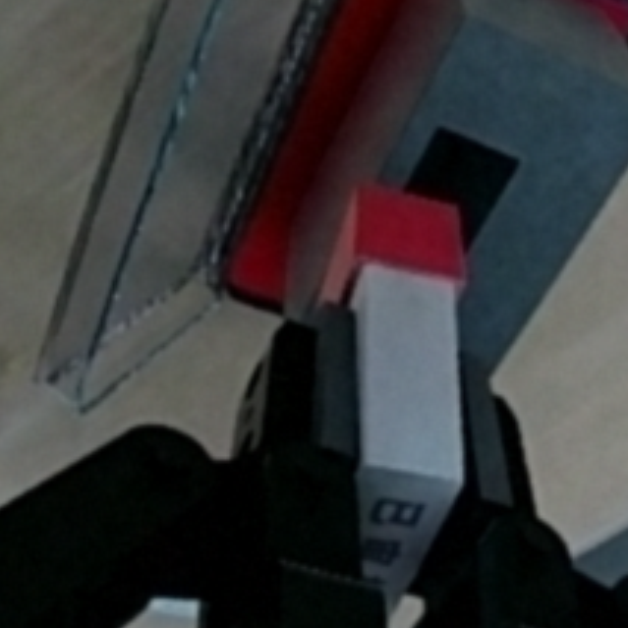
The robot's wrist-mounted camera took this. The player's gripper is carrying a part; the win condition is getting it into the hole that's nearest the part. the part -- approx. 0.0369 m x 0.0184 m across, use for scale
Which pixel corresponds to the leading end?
[378, 275]
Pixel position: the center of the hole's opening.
[438, 216]
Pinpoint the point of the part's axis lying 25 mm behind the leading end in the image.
[378, 366]
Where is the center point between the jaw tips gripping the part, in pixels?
[379, 397]
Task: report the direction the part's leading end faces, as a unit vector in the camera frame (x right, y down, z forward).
[0.02, -0.50, 0.86]
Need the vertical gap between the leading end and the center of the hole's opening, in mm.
33.9
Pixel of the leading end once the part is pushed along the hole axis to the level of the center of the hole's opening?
[373, 185]
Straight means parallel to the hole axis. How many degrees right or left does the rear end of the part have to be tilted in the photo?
2.5° right.
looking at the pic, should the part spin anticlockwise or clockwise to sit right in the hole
clockwise
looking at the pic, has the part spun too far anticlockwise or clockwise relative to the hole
anticlockwise
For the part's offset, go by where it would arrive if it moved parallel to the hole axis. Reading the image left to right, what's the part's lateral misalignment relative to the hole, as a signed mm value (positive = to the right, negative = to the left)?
-13.0 mm
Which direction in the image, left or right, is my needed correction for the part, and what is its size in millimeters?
Right, 13.0 mm
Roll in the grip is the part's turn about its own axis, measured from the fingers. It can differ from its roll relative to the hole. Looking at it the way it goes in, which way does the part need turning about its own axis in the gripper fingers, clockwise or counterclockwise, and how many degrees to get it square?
9.0° clockwise
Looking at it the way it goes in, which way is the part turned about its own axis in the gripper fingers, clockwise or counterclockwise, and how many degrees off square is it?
9.0° counterclockwise
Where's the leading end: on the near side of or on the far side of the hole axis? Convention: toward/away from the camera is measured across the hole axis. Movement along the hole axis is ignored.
near side
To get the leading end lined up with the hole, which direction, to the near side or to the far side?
far side
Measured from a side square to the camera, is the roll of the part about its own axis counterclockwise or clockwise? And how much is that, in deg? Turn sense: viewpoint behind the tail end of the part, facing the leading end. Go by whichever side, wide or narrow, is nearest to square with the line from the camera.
16.3° clockwise
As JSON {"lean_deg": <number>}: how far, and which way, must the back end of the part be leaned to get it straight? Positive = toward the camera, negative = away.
{"lean_deg": 3.0}
